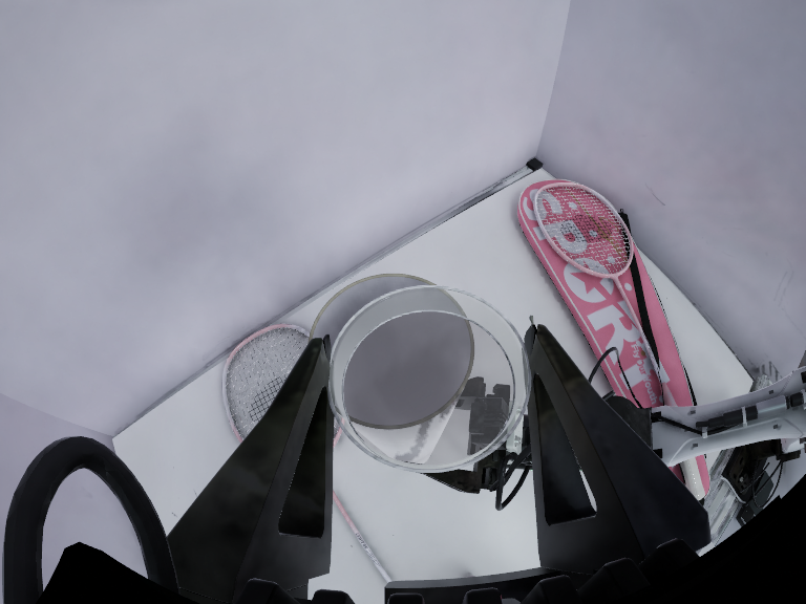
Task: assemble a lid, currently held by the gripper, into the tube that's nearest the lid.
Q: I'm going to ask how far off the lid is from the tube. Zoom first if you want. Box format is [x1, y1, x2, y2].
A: [200, 174, 630, 604]
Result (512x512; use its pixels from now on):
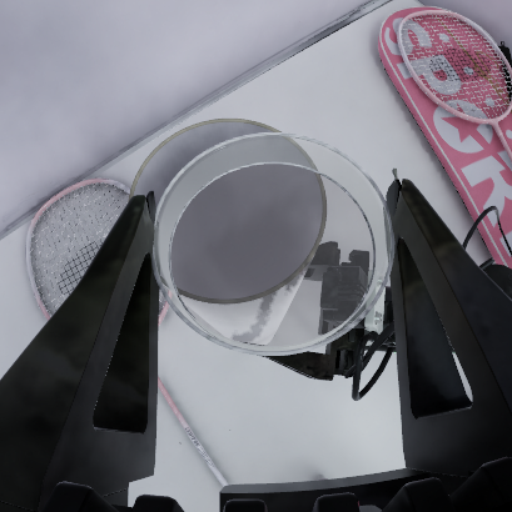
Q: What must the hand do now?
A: Tilt the lid's rear end 6 degrees toward the camera, pivoting on its leading end. Move the lid 12.9 mm left and 18.2 mm away from the camera. Then push it straight in.
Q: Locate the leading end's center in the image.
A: x=272, y=249
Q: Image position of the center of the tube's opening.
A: x=225, y=202
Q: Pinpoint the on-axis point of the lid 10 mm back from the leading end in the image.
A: x=272, y=235
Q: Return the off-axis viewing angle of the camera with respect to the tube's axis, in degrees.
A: 23
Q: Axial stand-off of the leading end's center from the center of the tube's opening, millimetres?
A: 4.7 mm
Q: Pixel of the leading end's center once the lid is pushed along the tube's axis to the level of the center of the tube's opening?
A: x=271, y=253
